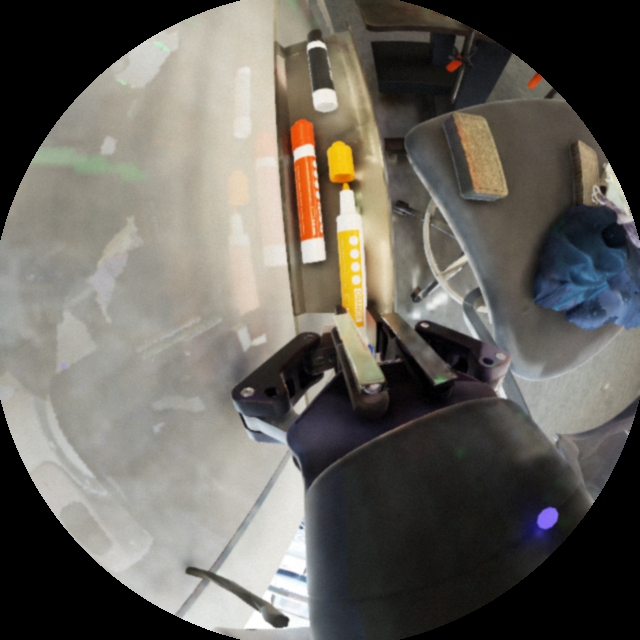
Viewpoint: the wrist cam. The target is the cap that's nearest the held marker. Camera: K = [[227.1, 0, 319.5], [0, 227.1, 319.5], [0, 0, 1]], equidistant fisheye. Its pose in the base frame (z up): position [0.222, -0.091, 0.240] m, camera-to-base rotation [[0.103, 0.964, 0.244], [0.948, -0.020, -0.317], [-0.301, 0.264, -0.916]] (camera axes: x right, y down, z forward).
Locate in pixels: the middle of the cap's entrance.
(342, 178)
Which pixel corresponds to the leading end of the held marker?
(345, 183)
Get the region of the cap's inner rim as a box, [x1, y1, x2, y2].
[332, 174, 352, 182]
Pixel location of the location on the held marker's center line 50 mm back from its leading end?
(352, 252)
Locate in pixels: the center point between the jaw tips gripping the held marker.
(353, 315)
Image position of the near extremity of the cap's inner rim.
(341, 174)
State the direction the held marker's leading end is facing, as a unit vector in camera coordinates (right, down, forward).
[-0.09, -0.97, -0.21]
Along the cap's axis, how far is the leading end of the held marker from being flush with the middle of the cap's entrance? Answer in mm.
5.8 mm
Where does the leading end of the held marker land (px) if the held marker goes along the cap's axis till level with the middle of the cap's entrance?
(344, 176)
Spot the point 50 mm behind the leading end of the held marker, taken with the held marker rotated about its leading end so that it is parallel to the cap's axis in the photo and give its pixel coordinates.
(352, 251)
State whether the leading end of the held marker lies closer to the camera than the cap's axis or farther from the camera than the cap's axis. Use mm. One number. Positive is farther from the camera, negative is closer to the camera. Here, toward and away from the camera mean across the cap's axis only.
-3.2
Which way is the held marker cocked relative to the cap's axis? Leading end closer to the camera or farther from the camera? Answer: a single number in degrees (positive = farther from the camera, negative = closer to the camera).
-1
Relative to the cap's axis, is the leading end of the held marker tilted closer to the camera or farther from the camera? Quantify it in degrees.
closer, 1°
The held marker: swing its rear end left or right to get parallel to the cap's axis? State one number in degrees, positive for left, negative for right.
0
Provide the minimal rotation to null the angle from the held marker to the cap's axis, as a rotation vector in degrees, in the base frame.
[0, -1, 0]
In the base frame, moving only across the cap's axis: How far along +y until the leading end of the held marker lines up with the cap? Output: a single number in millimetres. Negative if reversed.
-2.2
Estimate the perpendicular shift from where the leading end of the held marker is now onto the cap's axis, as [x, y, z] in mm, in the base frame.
[0.2, -2.2, -2.8]
